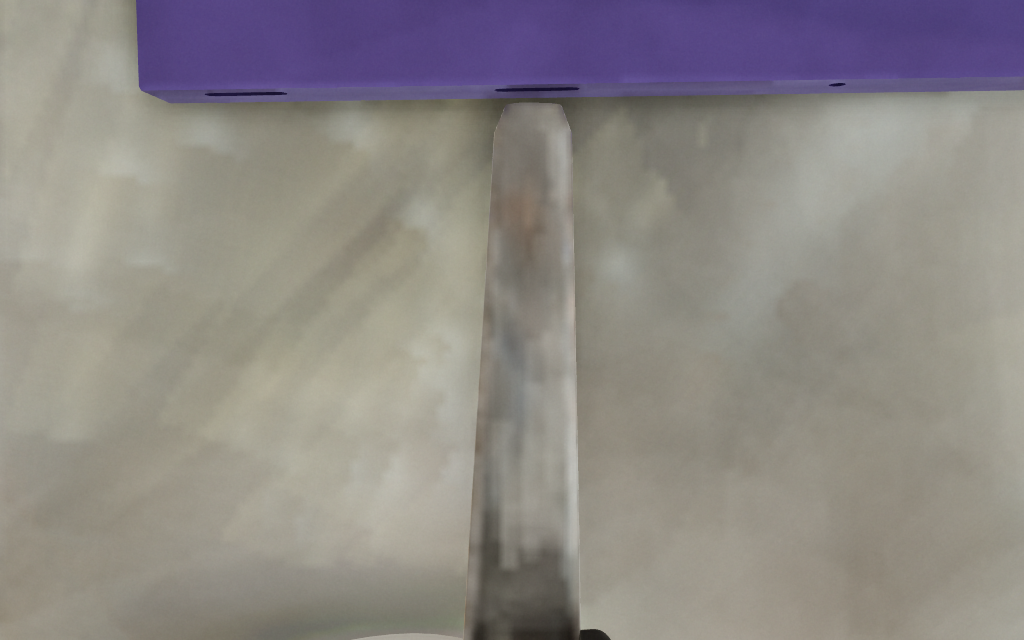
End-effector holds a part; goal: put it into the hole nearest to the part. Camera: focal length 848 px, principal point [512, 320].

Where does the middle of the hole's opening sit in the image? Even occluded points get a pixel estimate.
[536, 89]

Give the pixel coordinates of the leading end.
[533, 104]

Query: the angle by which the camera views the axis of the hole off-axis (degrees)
78.2

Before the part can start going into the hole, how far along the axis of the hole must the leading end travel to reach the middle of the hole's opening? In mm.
2.4 mm

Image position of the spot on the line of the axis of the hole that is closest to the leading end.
[536, 106]

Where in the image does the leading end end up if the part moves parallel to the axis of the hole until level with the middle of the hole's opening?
[533, 87]

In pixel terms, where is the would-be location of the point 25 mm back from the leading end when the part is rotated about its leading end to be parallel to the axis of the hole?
[534, 280]

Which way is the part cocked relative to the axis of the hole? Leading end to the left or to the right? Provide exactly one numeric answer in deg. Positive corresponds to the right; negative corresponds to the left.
1.4

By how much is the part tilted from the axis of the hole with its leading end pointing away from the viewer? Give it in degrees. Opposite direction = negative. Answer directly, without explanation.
10.7
